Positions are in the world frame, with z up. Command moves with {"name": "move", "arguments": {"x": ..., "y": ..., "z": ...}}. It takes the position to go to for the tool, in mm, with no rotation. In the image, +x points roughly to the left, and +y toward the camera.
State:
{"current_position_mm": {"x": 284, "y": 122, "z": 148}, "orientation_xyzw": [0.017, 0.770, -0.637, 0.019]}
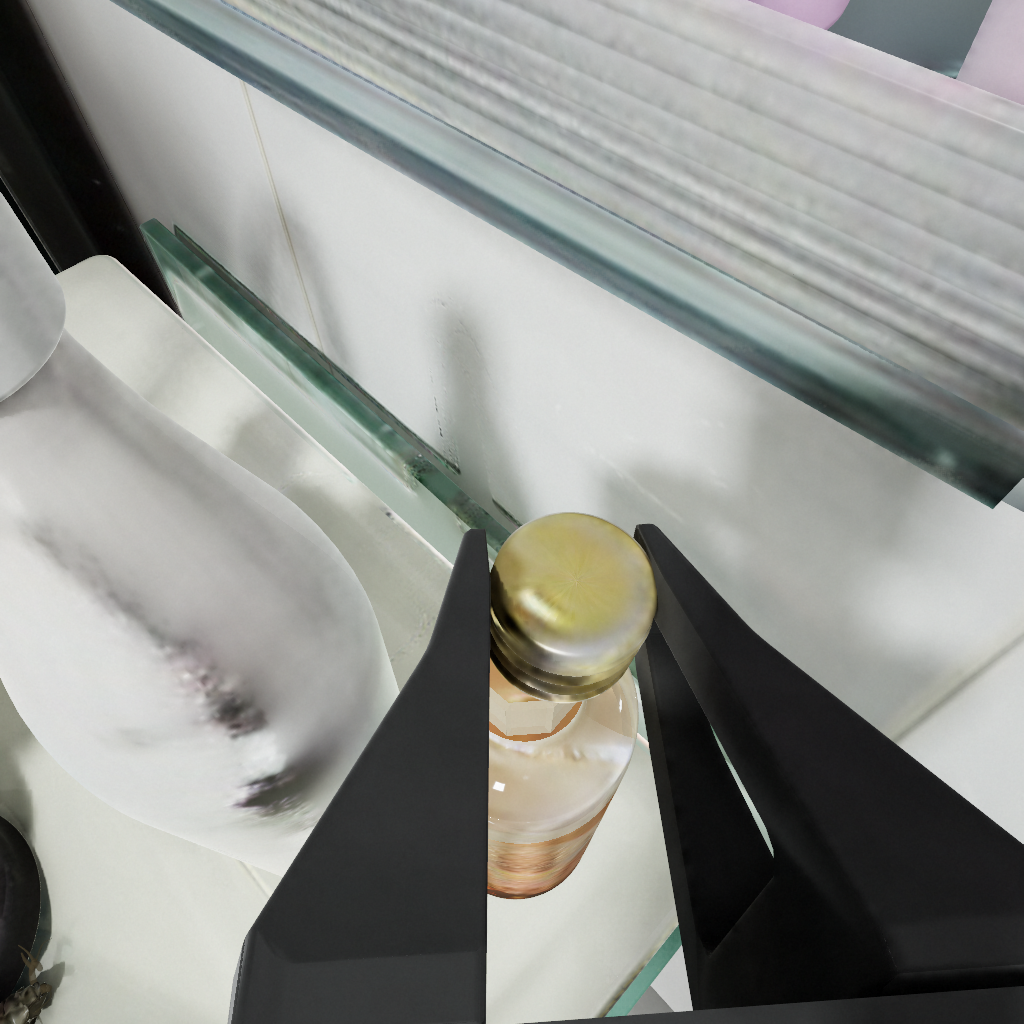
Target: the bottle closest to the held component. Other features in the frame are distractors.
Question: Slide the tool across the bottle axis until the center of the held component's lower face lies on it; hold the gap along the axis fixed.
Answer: {"name": "move", "arguments": {"x": 290, "y": 124, "z": 148}}
